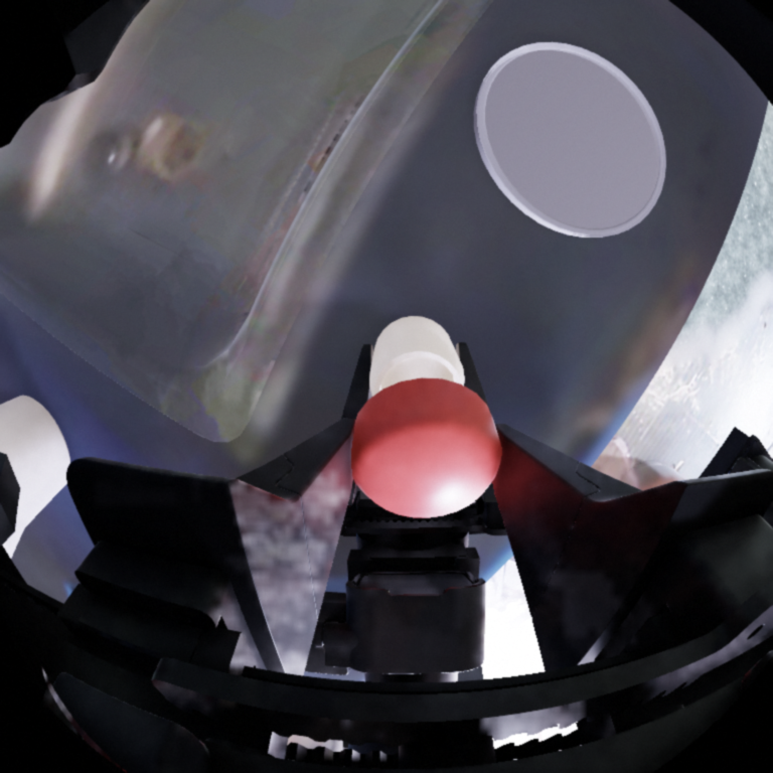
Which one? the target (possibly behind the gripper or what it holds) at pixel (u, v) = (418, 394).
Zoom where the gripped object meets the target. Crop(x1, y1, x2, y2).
crop(300, 330, 570, 600)
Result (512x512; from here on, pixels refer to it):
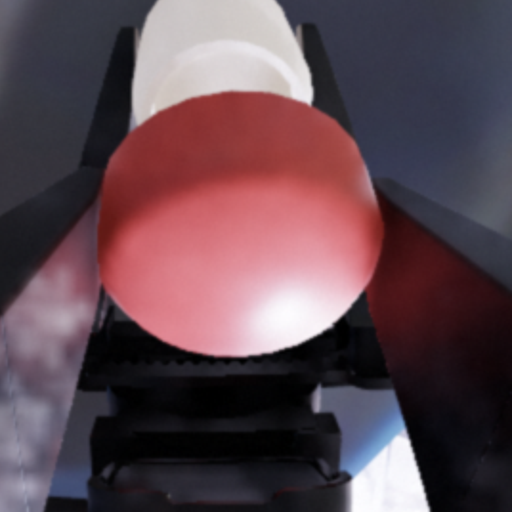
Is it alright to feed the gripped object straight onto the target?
No. Swing the gripped object's back end 14° nearer to the camera, pivoting on its leading end. Then guide it straight on.
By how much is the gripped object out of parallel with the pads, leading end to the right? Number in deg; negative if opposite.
-1
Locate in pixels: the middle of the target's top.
[225, 122]
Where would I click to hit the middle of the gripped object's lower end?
[235, 203]
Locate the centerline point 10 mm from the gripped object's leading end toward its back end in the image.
[239, 249]
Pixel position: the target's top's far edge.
[233, 198]
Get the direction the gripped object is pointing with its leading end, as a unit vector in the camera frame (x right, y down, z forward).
[0.02, -0.56, 0.83]
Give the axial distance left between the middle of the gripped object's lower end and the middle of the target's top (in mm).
34.3
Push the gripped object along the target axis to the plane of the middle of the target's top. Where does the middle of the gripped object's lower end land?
[226, 123]
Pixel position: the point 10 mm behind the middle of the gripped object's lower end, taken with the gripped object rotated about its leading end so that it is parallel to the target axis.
[238, 235]
